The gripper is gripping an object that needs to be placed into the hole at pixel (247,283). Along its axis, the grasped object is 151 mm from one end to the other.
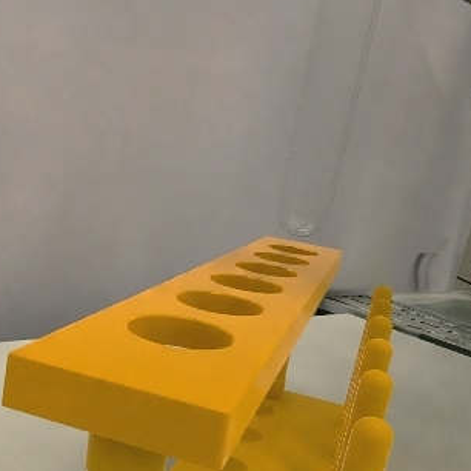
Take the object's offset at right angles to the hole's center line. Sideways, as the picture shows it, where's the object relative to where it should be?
Too far right
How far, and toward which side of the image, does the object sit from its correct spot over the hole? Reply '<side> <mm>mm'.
right 11.6mm
